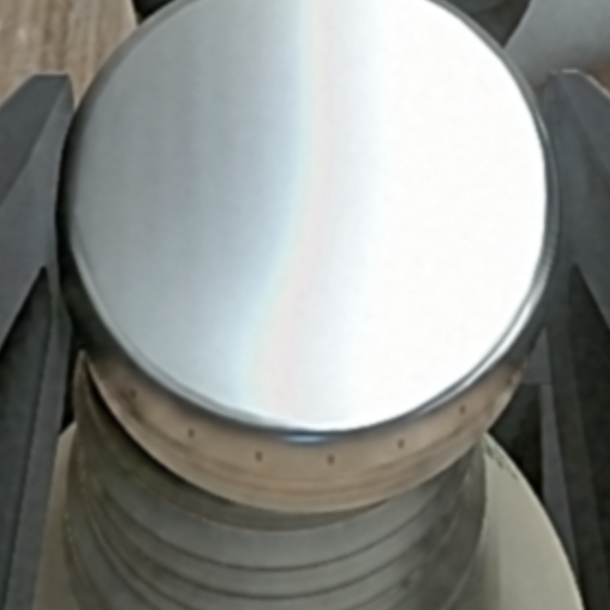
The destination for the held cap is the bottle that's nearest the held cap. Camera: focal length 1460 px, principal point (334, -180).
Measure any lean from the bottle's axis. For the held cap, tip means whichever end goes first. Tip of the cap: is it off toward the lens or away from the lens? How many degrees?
Away from the lens, 19°
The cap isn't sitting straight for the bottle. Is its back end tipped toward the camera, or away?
Toward
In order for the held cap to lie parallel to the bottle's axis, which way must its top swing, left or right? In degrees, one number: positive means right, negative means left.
1
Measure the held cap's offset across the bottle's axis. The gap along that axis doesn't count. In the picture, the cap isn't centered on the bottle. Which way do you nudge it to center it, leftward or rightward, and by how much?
Leftward, 2.2 mm
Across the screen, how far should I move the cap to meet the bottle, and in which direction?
2.2 mm to the left
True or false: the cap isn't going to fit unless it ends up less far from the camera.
True
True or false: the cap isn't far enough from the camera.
False
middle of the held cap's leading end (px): (308, 258)
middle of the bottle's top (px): (280, 325)
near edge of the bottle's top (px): (273, 513)
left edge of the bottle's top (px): (81, 321)
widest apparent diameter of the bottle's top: 396 px
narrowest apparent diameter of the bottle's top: 335 px
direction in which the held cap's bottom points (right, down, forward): [-0.02, 0.60, 0.80]
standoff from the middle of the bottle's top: 7.4 mm
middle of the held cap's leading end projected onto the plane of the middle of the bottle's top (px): (306, 315)
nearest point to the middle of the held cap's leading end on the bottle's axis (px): (281, 267)
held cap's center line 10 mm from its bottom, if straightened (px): (311, 173)
